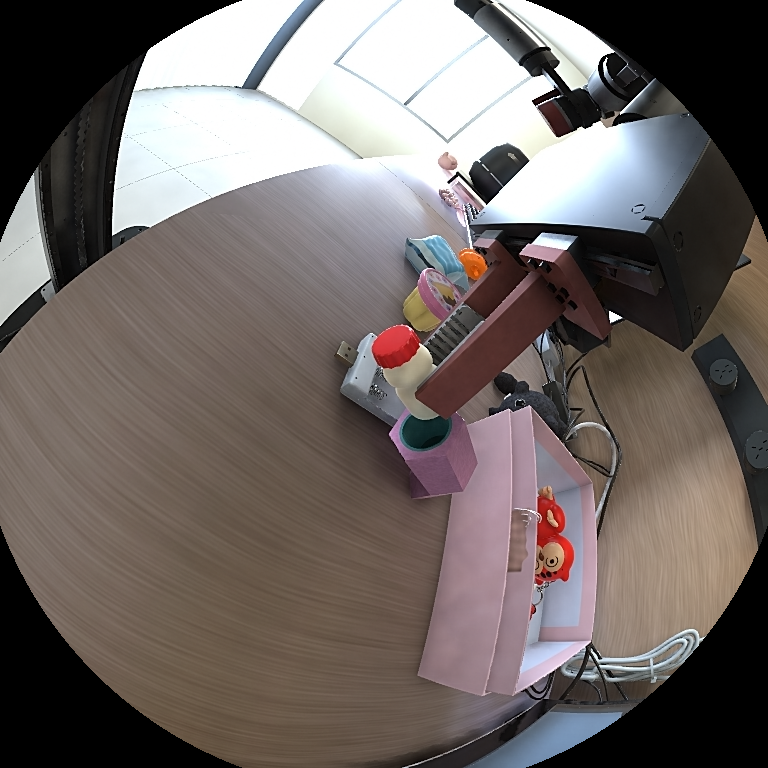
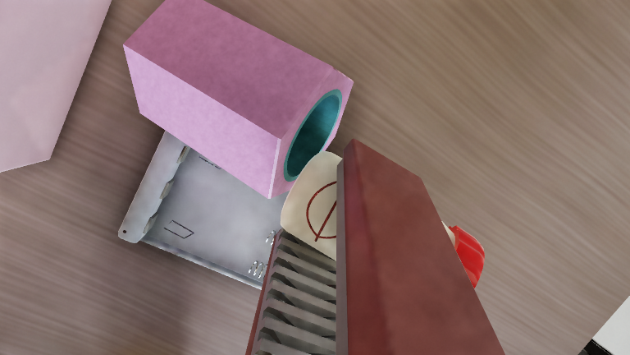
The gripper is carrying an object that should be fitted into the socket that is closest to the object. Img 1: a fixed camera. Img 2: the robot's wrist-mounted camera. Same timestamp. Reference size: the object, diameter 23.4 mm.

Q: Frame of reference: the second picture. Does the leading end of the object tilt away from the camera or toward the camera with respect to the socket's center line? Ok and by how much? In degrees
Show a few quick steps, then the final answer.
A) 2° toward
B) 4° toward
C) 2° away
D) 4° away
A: If it were straight, the object would be seen about 76° from end-on
It's seen about 80° from end-on
Its tail end leans 80 - 76 = 4° away from the camera, so its leading end points toward the camera
Answer: B

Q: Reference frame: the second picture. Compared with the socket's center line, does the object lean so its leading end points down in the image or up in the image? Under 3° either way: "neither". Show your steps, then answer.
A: Leading end at (300, 186)
10 mm back along its center line: (333, 205)
If it were straight, that would be at (332, 207)
The difference has a component of 1.6 px up in the image
At about 3.94 px/mm, that's 1.6 / 3.94 = 0.4 mm
Its tail end leans asin(0.4 / 10) = 2° that way, so its leading end points down in the image
Answer: neither

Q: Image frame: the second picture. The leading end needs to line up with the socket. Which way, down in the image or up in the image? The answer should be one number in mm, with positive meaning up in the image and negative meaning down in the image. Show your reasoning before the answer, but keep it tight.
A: Leading end at (300, 186), socket at (314, 137)
Gap along the axis ≈ 3.9 mm
Pushed straight in, it lands at (288, 178)
Its miss has a component of 48.9 px down in the image
Scale that way ≈ 3.8 px/mm
Offset = 48.9 / 3.8 = 12.9 mm
Answer: +12.9
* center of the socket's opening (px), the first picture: (425, 427)
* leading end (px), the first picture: (430, 402)
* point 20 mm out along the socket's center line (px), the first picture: (412, 403)
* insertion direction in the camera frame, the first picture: [0.40, 0.66, 0.64]
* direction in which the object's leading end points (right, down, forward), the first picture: [0.48, 0.63, 0.62]
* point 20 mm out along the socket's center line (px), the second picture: (380, 176)
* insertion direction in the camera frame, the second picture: [-0.83, -0.51, 0.23]
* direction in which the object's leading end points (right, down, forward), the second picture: [-0.86, -0.48, 0.15]
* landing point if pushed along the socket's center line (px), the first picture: (433, 407)
